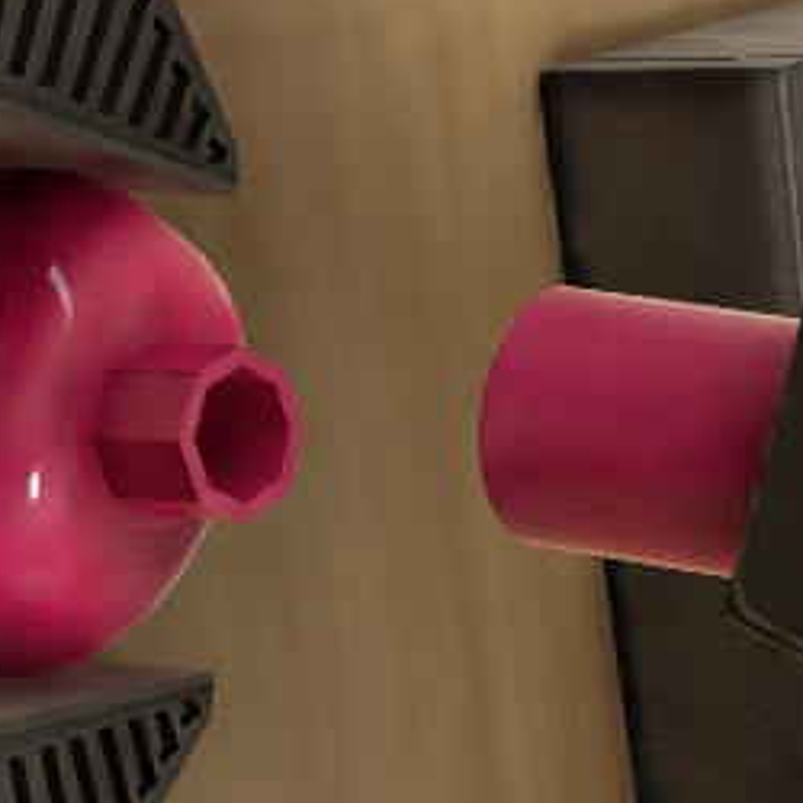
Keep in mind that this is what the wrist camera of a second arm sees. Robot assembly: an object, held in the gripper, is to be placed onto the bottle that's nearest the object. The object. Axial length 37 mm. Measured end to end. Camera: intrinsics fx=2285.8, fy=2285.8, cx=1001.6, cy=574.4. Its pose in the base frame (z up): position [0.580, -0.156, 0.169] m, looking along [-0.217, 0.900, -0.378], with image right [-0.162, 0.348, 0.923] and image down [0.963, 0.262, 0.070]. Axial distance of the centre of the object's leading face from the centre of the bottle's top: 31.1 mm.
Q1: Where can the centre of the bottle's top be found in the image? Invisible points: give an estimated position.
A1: (243, 435)
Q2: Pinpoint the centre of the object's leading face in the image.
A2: (543, 415)
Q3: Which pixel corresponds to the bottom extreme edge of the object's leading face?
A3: (527, 543)
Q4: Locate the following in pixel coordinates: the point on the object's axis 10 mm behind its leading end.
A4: (673, 435)
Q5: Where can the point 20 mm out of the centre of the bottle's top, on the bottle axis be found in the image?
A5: (460, 447)
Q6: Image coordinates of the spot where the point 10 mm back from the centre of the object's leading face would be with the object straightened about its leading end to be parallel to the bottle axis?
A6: (668, 421)
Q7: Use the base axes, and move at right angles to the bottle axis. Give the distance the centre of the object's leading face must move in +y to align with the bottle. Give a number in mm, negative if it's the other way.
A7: 6.6
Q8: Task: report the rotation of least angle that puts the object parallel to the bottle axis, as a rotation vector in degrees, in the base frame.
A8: [6, -4, 0]
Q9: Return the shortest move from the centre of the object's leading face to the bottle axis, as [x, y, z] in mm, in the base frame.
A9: [0.8, 6.6, 0.0]
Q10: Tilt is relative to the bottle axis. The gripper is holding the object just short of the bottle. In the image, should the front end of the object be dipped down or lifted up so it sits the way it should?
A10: down
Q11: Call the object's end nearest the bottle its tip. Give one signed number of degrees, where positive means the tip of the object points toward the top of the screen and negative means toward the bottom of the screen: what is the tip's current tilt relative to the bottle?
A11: 5
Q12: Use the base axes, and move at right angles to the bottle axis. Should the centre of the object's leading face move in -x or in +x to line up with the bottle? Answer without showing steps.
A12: +x
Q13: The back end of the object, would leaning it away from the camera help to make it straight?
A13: No
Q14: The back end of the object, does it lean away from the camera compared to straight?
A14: Yes
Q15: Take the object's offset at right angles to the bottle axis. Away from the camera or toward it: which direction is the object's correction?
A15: Away from the camera.
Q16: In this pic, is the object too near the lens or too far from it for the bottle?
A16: Too near
